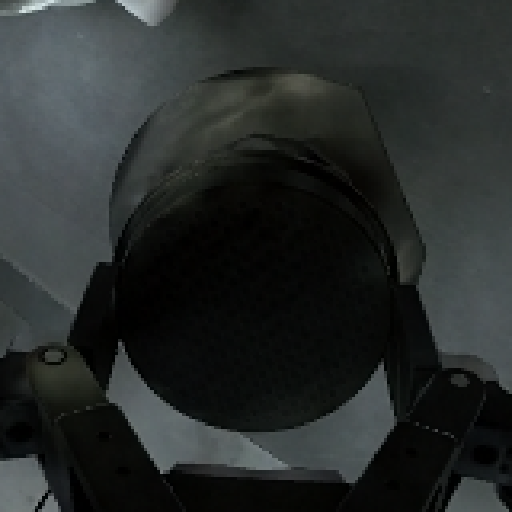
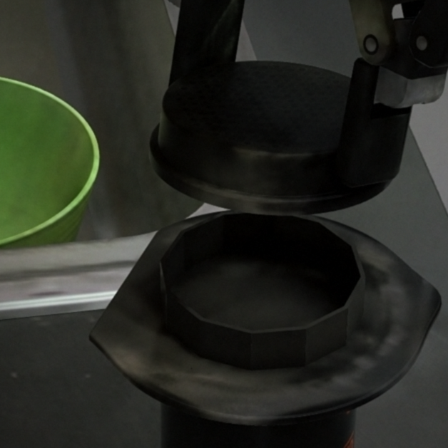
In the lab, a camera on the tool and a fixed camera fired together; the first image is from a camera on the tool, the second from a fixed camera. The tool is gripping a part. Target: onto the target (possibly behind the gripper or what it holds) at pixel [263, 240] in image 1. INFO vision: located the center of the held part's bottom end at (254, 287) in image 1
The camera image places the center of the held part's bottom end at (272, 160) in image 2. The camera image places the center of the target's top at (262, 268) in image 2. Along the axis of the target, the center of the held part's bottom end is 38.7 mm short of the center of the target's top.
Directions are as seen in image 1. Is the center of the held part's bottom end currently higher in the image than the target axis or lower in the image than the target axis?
Lower

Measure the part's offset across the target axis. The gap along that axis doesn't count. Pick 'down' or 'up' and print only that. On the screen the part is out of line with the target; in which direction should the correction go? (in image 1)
up

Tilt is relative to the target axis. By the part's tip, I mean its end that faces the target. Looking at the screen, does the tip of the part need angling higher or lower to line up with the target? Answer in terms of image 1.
Lower

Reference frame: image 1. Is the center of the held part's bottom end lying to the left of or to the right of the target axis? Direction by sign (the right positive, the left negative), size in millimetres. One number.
0.6

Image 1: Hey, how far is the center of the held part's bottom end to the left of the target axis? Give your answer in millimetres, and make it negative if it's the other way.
-0.6
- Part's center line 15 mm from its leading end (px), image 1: (254, 312)
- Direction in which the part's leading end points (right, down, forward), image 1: [-0.06, -0.22, 0.97]
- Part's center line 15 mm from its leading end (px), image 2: (275, 114)
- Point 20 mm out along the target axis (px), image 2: (264, 216)
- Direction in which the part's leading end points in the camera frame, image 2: [-0.06, 0.89, 0.45]
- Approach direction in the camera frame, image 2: [-0.03, 0.82, 0.58]
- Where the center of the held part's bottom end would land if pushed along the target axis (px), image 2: (269, 262)
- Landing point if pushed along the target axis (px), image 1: (265, 252)

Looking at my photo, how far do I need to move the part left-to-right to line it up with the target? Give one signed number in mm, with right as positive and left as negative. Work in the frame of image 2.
-2.1 mm

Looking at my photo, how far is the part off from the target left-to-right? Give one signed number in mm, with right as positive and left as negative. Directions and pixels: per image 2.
+2.1 mm
